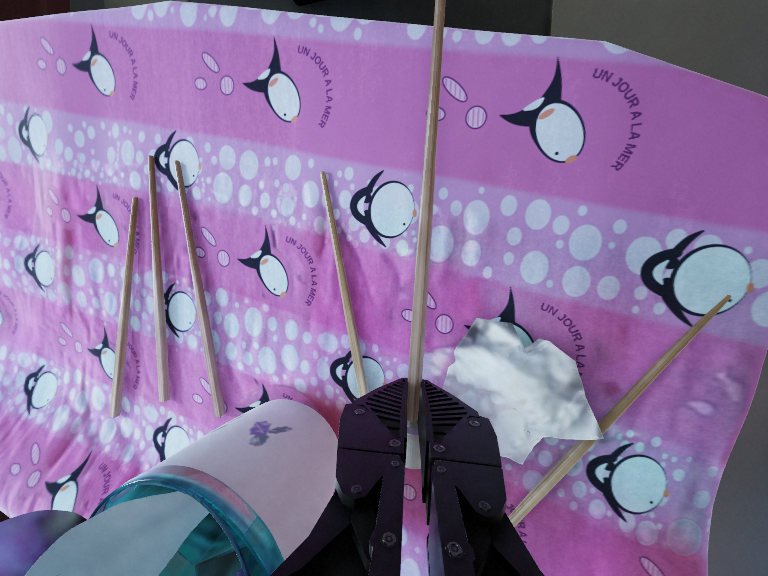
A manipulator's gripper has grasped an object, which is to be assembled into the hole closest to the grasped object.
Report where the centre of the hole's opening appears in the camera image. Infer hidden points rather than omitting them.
(414, 424)

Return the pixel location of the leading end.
(412, 421)

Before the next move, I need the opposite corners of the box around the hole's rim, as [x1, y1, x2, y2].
[406, 419, 421, 429]

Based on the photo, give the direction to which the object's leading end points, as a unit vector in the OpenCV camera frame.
[-0.05, 0.99, 0.15]

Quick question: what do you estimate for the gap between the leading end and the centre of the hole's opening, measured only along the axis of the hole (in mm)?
2.9 mm

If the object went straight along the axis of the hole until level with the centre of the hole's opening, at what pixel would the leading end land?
(411, 425)

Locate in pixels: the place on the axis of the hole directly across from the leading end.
(414, 419)

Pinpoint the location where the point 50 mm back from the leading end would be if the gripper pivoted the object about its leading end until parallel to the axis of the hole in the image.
(416, 342)

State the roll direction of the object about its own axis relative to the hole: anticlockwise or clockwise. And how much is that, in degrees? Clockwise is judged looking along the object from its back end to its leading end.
Can't tell exactly from this view: probably between 32 deg clockwise and 2 deg anticlockwise. I'd look again from closer, or from another side.

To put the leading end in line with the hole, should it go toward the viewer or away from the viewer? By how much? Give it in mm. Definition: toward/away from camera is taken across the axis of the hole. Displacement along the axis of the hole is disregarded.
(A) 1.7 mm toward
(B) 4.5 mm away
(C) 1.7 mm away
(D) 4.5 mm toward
C

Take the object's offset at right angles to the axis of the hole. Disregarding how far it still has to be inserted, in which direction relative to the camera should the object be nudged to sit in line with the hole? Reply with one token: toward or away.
away

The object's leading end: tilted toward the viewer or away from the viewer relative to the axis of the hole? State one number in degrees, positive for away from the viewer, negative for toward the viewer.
1

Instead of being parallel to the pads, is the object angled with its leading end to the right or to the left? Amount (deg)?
0 deg

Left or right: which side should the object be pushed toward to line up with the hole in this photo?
right

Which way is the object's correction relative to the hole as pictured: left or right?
Right

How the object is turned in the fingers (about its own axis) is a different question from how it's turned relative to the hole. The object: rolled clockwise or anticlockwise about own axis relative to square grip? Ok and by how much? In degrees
Hard to tell from this view: somewhere between 35 deg clockwise and 1 deg clockwise. A closer look or another angle would help.

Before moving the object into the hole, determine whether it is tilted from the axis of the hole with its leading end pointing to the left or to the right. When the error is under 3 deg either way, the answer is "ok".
ok

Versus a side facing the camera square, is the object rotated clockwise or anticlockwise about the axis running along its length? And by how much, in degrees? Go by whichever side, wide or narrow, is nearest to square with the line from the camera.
Unclear from this view: somewhere between 43 deg clockwise and 9 deg clockwise. A closer look or another angle would help.
